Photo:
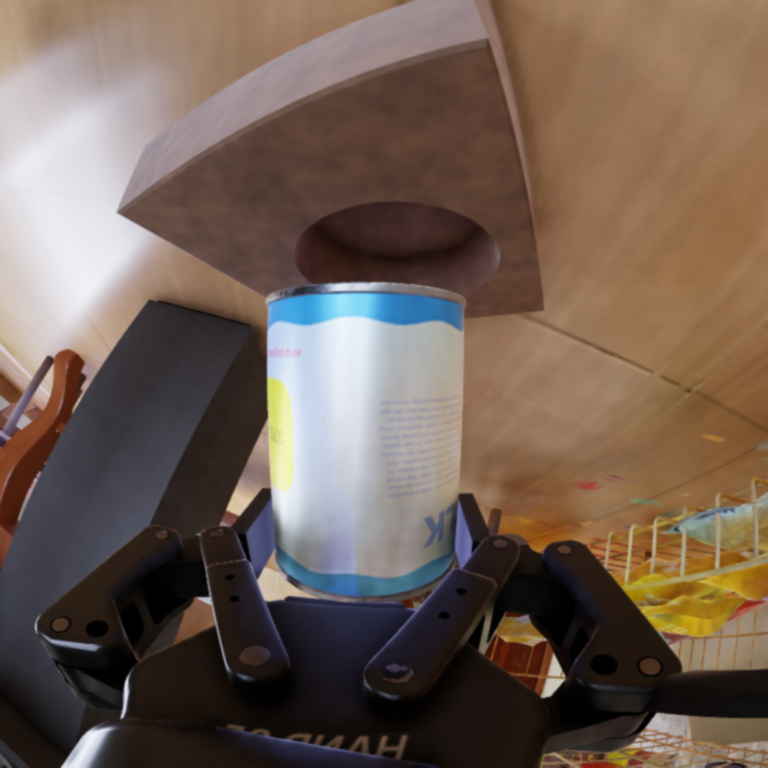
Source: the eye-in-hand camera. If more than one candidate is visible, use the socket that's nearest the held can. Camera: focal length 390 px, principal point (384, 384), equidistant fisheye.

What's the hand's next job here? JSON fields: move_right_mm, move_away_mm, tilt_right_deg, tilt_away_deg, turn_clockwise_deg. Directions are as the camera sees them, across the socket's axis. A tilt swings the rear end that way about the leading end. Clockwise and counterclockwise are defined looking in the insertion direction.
{"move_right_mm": 11.0, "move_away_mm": -5.6, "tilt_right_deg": -1, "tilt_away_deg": -16, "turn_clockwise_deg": 0}
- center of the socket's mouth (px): (396, 265)
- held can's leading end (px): (366, 300)
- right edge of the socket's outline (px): (495, 271)
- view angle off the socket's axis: 60°
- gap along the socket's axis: 12.4 mm
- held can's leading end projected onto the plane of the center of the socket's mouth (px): (367, 271)
